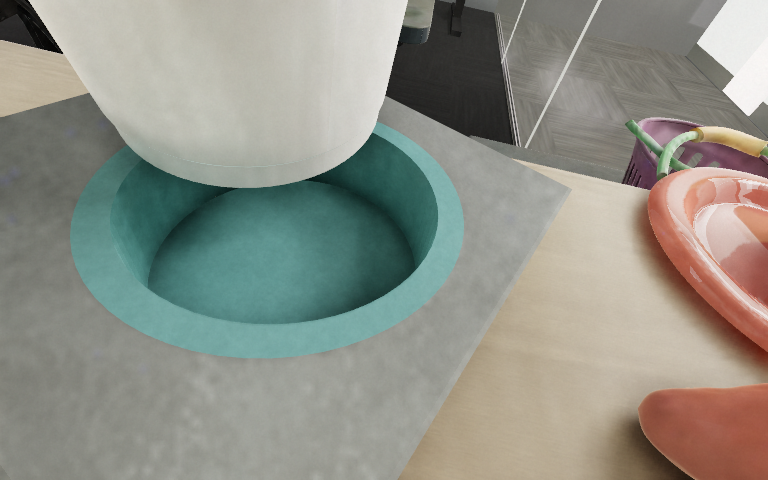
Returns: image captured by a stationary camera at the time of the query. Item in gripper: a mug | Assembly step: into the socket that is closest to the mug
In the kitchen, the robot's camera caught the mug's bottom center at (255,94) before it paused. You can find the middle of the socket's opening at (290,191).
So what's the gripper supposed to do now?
Tilt the mug's tail end 2° right and 9° to the far side, pivoting on its bottom. Move the mug 6.5 mm right and 30.6 mm to the near side. Then slide it straight in.
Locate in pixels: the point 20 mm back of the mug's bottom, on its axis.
(244,16)
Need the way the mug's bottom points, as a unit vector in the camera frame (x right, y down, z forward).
[-0.15, 0.54, 0.83]
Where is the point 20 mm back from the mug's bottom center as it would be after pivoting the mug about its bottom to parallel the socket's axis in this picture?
(247,9)
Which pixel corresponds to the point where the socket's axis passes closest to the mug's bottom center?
(289,167)
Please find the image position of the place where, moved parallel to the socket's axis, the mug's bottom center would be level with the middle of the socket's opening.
(257,118)
